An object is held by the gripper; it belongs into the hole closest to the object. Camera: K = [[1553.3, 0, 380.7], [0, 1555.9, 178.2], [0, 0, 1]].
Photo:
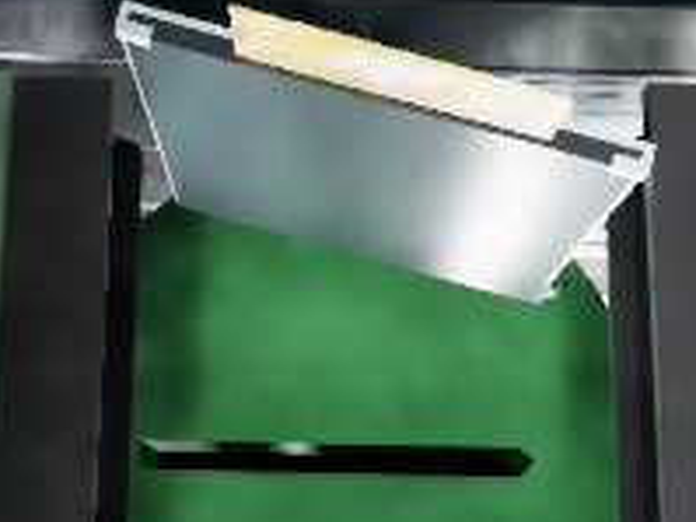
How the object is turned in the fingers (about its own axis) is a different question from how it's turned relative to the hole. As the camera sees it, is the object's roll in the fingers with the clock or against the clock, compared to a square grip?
with the clock
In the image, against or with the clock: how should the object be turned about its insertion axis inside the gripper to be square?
against the clock
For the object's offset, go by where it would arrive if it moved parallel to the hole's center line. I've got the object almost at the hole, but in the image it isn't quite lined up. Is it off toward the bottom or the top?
top
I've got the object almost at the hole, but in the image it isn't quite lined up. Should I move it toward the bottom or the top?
bottom
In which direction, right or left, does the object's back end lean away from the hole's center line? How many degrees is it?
0°
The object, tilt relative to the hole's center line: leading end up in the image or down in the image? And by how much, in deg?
Down, 1°
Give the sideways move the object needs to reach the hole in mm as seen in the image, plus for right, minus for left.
-3.0 mm
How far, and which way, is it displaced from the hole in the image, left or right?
3.0 mm right
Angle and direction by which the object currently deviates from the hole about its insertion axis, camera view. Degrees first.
14° clockwise
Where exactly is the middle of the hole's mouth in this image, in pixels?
[337, 458]
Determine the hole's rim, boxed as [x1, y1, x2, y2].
[139, 440, 534, 477]
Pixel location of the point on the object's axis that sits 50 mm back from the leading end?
[381, 128]
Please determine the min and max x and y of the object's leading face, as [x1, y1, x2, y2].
[178, 192, 553, 302]
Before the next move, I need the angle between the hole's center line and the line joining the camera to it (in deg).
3°
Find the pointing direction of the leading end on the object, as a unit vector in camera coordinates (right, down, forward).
[-0.04, 0.24, 0.97]
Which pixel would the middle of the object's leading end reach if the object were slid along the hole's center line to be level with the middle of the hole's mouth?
[364, 256]
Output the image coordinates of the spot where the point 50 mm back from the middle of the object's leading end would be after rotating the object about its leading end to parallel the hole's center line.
[376, 136]
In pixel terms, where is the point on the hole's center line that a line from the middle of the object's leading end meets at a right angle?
[337, 455]
